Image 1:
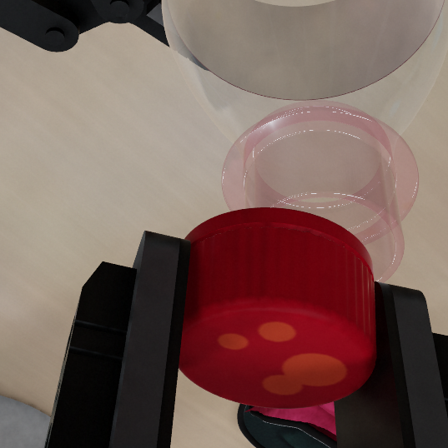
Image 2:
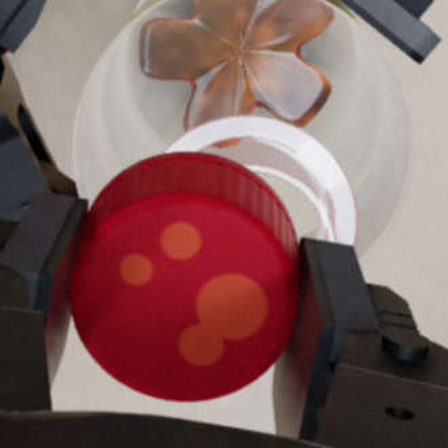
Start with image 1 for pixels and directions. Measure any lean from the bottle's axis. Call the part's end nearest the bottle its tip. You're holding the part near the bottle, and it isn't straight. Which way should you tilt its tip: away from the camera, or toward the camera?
away
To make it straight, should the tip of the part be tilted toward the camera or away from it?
The tip should be tilted 6.8° away from the camera.
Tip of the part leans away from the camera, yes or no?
No
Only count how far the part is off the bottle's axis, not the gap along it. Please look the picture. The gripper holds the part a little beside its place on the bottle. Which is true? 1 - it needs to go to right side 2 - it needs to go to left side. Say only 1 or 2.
1
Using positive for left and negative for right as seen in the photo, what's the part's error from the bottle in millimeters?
+7.6 mm
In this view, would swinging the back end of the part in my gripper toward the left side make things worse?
Yes
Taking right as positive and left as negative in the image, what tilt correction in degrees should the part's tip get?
-1.8°
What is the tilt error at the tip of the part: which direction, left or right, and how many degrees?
Right, 1.8°
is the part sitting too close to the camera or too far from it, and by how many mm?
too close to the camera, 2.0 mm
